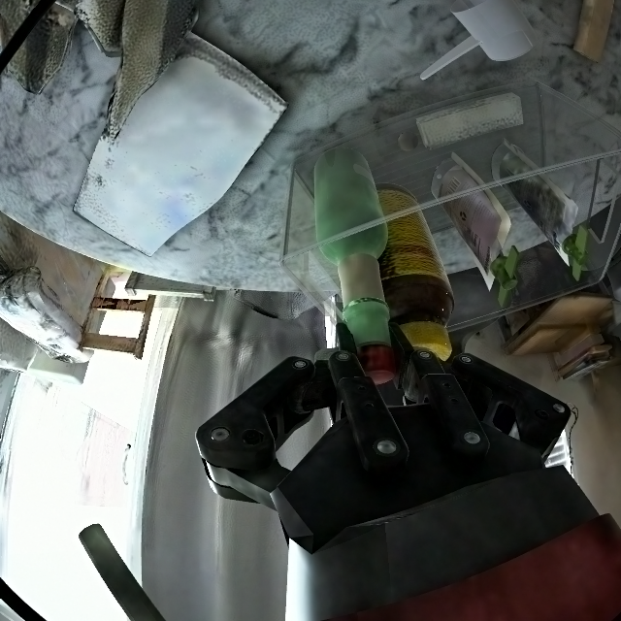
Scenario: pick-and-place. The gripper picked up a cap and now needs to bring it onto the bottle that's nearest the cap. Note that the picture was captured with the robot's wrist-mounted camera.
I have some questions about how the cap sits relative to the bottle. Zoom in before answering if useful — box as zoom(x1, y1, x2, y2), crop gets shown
zoom(330, 310, 430, 410)
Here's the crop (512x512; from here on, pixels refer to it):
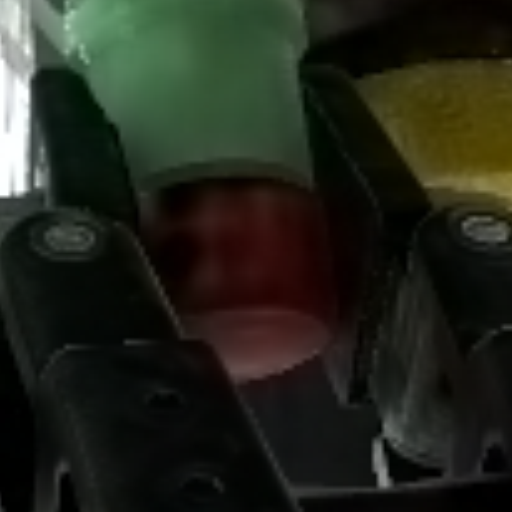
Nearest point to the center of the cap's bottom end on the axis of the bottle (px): [209, 216]
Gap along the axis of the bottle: 0.6 mm
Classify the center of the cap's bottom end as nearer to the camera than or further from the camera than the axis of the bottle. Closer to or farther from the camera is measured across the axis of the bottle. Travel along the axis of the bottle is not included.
Further
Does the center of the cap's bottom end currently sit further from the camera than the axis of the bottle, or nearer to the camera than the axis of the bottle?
Further
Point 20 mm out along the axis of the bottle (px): [231, 397]
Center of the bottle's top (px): [209, 211]
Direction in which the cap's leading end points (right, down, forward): [-0.02, -0.83, 0.56]
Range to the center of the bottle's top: 15.6 cm
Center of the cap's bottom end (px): [208, 227]
